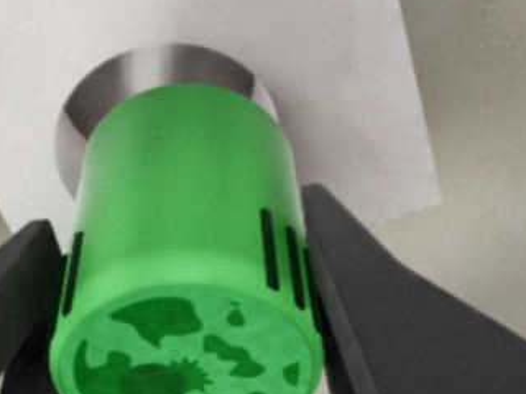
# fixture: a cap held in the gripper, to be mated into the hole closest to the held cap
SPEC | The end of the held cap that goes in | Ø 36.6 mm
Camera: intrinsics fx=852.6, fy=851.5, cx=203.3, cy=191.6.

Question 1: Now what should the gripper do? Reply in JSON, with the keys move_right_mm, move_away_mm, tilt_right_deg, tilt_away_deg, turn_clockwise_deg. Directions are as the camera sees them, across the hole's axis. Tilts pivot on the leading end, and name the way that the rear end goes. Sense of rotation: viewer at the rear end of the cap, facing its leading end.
{"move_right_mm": -2.8, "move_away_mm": -3.1, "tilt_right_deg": 7, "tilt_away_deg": -4, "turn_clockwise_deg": 0}

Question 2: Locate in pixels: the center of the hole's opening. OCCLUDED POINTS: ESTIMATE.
(168, 148)

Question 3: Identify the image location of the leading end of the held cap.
(188, 172)

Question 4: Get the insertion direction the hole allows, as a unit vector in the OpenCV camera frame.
[-0.11, -0.55, 0.83]

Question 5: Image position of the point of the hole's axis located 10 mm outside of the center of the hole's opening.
(173, 178)

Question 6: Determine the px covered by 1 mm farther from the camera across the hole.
4.9

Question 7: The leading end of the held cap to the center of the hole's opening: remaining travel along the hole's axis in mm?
4.2 mm

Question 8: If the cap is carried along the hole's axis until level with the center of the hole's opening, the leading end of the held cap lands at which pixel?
(186, 160)

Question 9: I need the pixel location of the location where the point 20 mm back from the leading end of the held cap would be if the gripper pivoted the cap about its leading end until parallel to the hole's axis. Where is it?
(201, 240)

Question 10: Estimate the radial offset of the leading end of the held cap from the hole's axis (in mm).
4.1
